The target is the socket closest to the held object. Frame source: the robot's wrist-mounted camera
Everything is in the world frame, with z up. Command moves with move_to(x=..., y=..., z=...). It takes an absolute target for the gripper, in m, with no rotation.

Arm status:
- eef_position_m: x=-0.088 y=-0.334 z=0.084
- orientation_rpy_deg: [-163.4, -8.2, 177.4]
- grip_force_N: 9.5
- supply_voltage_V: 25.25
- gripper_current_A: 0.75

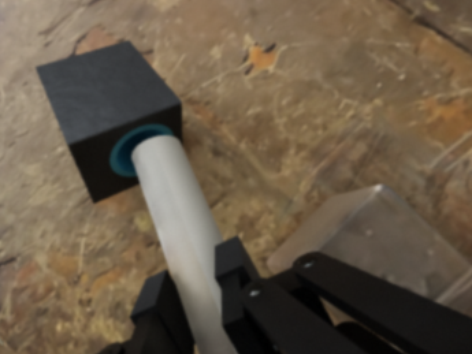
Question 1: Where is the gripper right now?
x=-0.088 y=-0.334 z=0.084

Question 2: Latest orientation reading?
[-163.4, -8.2, 177.4]
